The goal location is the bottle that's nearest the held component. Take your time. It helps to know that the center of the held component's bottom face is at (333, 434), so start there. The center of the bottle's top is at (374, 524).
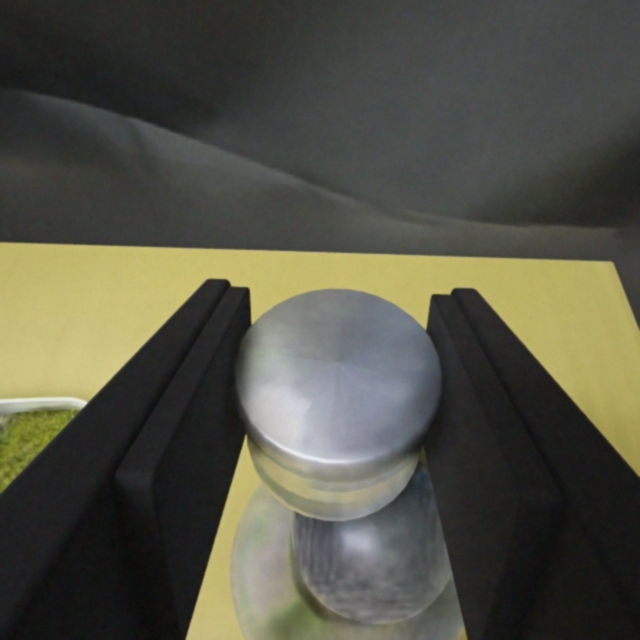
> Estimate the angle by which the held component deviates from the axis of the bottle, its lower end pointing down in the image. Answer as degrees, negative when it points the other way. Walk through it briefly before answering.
Lower end at (333, 434)
20 mm back along its center line: (337, 371)
If it were straight, that would be at (339, 386)
The difference has a component of 15.9 px up in the image
At about 6.7 px/mm, that's 15.9 / 6.7 = 2.4 mm
Its top leans asin(2.4 / 20) = 7° that way, so its lower end points down in the image
So: 7
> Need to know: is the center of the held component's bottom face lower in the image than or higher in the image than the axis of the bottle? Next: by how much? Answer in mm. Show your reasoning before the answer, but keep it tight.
Lower end at (333, 434), bottle at (374, 524)
Gap along the axis ≈ 3.8 mm
Pushed straight on, it lands at (332, 441)
Its miss has a component of 83.1 px up in the image
Scale that way ≈ 6.04 px/mm
Offset = 83.1 / 6.04 = 13.8 mm
So: Higher, 13.8 mm
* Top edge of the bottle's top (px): (369, 442)
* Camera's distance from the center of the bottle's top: 8.3 cm
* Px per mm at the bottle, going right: 6.1
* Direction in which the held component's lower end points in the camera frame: [0.00, 0.63, 0.78]
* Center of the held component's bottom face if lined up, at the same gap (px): (377, 520)
